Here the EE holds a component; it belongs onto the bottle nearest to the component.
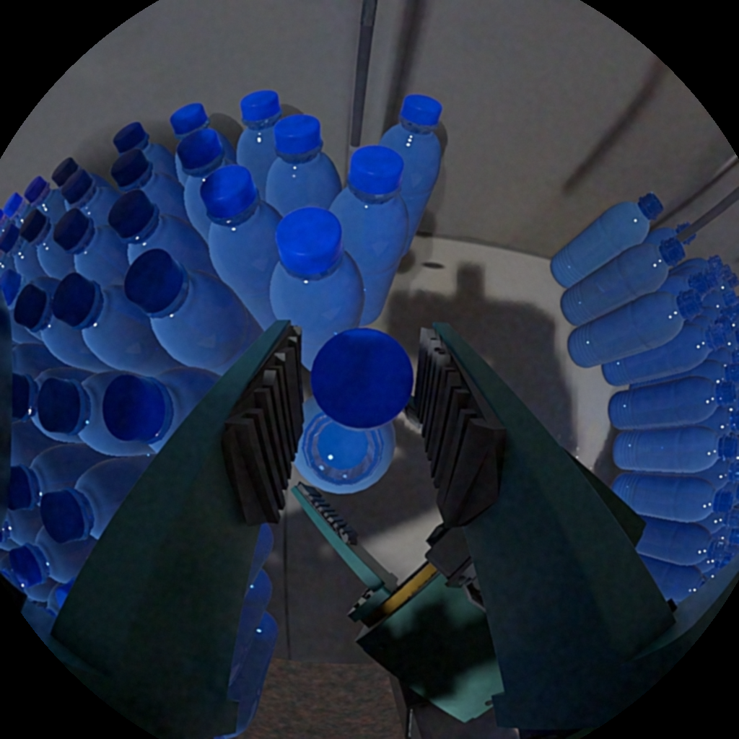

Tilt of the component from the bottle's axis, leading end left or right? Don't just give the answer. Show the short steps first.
Leading end at (362, 384)
10 mm back along its center line: (362, 377)
If it were straight, that would be at (364, 379)
The difference has a component of 2.5 px left
At about 3.61 px/mm, that's 2.5 / 3.61 = 0.7 mm
Its back end leans asin(0.7 / 10) = 4° that way, so its leading end points right
=> Right
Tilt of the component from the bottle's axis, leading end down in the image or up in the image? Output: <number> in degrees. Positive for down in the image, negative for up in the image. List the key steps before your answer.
Leading end at (362, 384)
10 mm back along its center line: (362, 377)
If it were straight, that would be at (364, 379)
The difference has a component of 1.6 px up in the image
At about 3.58 px/mm, that's 1.6 / 3.58 = 0.4 mm
Its back end leans asin(0.4 / 10) = 2° that way, so its leading end points down in the image
=> +2
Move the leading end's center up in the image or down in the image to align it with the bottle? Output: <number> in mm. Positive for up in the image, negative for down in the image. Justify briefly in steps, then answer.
Leading end at (362, 384), bottle at (343, 448)
Gap along the axis ≈ 7.8 mm
Pushed straight on, it lands at (360, 387)
Its miss has a component of 61.5 px up in the image
Scale that way ≈ 3.01 px/mm
Offset = 61.5 / 3.01 = 20.4 mm
=> -20.4
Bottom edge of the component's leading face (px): (361, 431)
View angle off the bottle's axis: 5°
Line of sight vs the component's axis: 11°
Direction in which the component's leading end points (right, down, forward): [-0.03, 0.23, 0.97]
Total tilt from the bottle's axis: 5°
